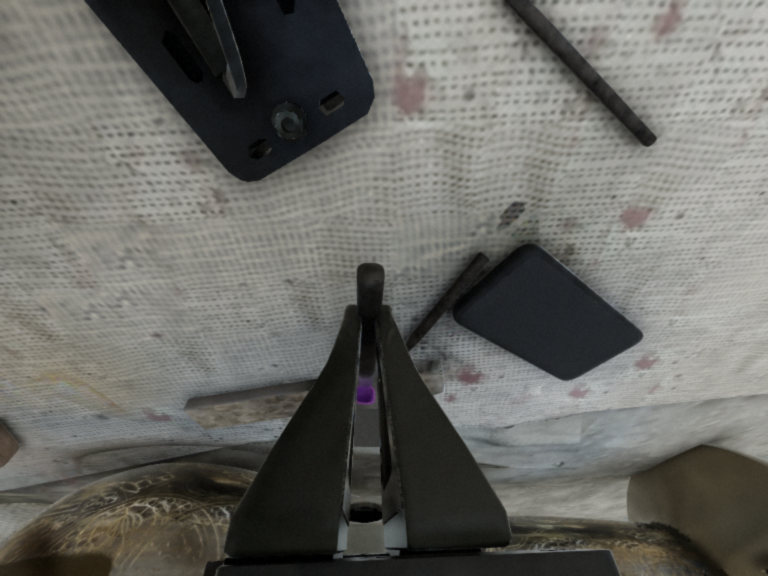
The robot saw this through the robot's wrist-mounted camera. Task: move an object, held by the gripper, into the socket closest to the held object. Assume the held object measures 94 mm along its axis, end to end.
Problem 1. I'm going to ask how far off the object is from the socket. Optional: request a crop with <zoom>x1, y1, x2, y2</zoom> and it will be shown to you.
<zoom>300, 320, 400, 420</zoom>
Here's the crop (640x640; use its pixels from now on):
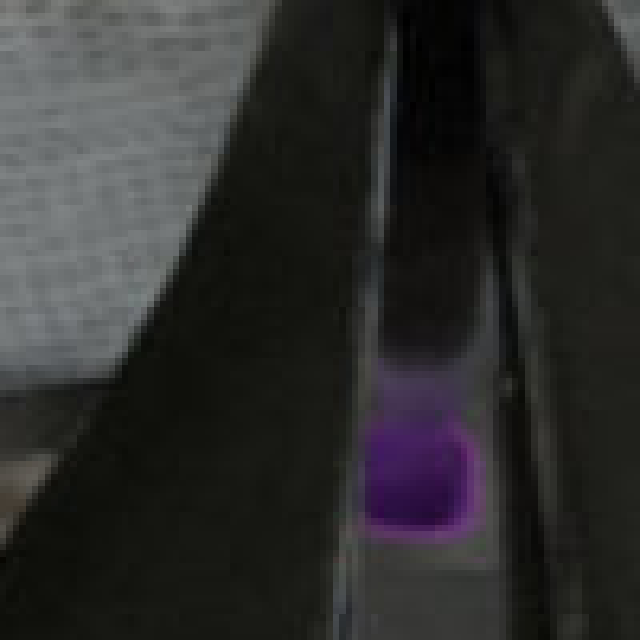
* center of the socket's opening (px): (413, 477)
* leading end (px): (419, 417)
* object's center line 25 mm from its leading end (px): (424, 292)
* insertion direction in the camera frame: [-0.17, 0.77, 0.62]
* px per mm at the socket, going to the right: 11.5
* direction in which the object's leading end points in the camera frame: [-0.06, 0.63, 0.77]
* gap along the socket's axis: 5 mm
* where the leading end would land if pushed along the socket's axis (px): (412, 448)
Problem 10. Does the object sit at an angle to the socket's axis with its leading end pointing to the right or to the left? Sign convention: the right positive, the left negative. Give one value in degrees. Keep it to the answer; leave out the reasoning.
4
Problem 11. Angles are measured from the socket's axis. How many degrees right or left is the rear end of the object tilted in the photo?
4° left.
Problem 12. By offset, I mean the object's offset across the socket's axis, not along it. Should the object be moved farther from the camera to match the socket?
No
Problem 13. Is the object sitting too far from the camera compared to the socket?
Yes
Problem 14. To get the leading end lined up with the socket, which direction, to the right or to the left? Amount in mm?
1 mm right
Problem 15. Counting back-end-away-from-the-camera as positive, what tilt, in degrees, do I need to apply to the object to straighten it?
13 degrees
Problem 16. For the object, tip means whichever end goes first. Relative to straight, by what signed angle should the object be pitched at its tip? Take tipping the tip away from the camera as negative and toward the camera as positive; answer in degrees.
+13°
